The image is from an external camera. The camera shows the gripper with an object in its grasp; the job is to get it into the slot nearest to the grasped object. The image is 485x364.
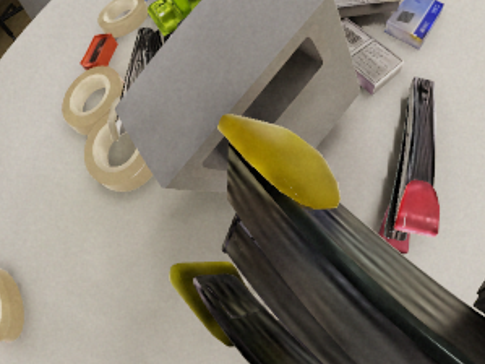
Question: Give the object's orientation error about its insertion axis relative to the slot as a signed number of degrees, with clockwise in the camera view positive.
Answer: -15°
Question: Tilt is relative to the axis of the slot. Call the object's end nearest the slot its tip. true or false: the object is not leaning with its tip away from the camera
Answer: false
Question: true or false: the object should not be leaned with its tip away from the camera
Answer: true
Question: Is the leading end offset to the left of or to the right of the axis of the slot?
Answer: Left
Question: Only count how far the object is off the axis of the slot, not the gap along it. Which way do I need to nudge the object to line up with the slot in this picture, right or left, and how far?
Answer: Right, 24.5 mm
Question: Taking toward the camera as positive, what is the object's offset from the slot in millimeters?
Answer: 10.3 mm
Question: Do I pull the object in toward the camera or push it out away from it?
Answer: Push it out away from the camera, 10.3 mm.
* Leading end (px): [224, 208]
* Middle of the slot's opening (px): [266, 110]
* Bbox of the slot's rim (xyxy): [197, 33, 324, 172]
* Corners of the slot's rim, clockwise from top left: [309, 33], [324, 63], [231, 172], [197, 166]
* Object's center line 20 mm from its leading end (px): [274, 269]
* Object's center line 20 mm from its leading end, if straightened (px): [287, 275]
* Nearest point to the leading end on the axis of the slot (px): [307, 146]
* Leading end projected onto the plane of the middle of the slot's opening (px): [185, 161]
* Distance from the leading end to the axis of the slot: 26.6 mm
